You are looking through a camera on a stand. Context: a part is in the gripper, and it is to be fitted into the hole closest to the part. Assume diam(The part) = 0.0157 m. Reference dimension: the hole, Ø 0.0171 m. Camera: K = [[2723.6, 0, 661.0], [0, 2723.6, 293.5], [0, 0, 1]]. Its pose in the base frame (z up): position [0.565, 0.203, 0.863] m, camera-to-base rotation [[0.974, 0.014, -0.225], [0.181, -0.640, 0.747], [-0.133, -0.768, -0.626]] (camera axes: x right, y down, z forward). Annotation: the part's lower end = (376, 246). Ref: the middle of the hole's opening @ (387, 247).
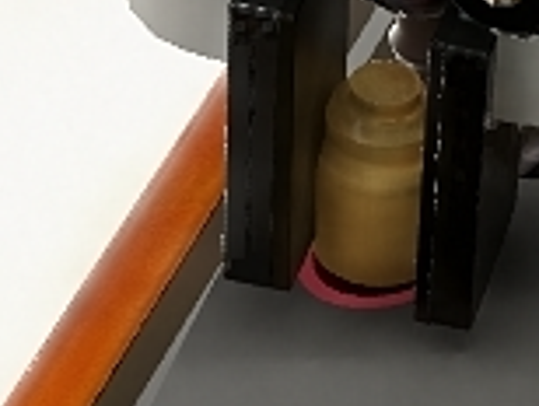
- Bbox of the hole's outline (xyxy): [312, 200, 462, 296]
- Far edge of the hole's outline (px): (376, 204)
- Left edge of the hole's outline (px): (312, 266)
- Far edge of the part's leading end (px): (367, 203)
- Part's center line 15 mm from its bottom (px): (382, 142)
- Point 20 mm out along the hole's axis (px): (351, 103)
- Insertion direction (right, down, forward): [0.13, 0.77, 0.63]
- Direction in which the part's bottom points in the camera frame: [-0.11, 0.73, 0.67]
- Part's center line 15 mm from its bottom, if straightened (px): (349, 137)
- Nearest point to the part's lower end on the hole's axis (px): (383, 233)
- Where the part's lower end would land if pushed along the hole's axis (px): (380, 260)

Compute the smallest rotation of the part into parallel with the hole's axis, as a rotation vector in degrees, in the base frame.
[-1, -14, 0]

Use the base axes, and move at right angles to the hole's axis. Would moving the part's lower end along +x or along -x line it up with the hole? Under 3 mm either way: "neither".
neither

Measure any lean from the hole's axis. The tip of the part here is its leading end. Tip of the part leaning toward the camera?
No

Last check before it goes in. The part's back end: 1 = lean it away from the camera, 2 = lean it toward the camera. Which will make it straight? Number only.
1

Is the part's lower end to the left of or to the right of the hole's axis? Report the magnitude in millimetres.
Left, 1.1 mm

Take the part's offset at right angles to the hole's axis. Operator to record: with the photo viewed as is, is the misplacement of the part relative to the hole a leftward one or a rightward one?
Leftward

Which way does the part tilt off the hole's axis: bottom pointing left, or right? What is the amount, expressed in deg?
Left, 13°

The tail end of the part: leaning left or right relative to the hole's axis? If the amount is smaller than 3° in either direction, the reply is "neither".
Right

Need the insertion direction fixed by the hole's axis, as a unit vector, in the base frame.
[0.00, 0.00, -1.00]

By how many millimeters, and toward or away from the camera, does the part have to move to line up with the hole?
2.0 mm away from the camera.

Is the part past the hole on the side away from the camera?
No
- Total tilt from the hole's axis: 14°
